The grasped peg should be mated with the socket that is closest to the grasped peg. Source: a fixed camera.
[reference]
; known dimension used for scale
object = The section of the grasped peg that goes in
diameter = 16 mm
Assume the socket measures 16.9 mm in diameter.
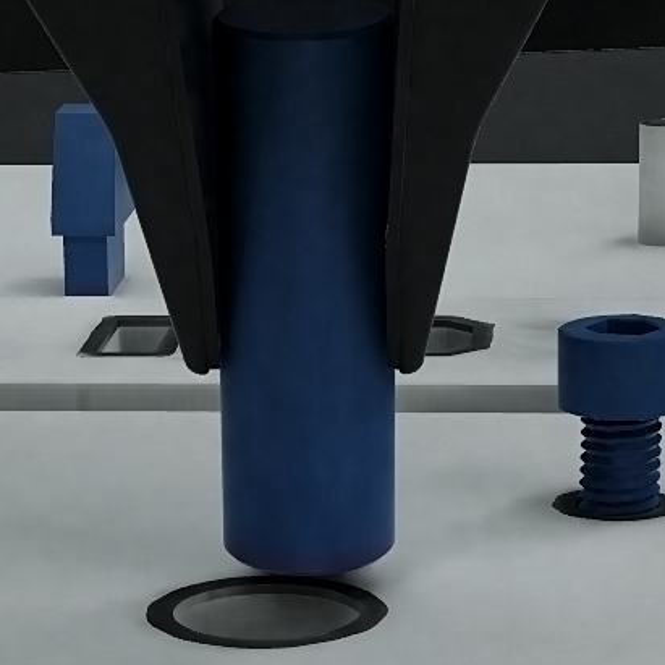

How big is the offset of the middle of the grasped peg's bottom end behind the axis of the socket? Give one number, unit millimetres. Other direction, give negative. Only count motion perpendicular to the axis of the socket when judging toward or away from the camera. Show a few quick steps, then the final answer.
Bottom at (309, 545), socket at (267, 611)
Gap along the axis ≈ 3.7 mm
Pushed straight in, it lands at (310, 583)
Its miss has a component of 27.3 px away from the viewer
Scale that way ≈ 3.15 px/mm
Offset = 27.3 / 3.15 = 8.7 mm
So: 8.7
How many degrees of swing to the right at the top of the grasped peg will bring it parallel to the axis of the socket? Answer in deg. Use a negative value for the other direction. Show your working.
Bottom at (309, 545)
30 mm back along its center line: (302, 234)
If it were straight, that would be at (304, 225)
The difference has a component of 1.5 px to the left
At about 11.14 px/mm, that's 1.5 / 11.14 = 0.1 mm
Its top leans asin(0.1 / 30) = 0° that way
So: 0
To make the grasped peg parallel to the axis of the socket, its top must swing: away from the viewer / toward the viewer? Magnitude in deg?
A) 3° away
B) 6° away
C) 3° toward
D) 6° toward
B
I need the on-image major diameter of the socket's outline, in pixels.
188
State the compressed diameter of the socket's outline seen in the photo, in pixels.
55
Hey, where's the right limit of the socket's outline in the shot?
(361, 609)
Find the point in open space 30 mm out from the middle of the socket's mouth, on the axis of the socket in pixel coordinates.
(260, 285)
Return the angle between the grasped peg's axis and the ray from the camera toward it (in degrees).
68
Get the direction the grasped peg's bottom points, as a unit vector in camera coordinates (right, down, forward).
[0.02, 0.91, 0.42]
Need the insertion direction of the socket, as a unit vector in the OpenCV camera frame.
[0.02, 0.95, 0.31]
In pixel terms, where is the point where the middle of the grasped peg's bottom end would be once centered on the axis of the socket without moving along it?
(266, 572)
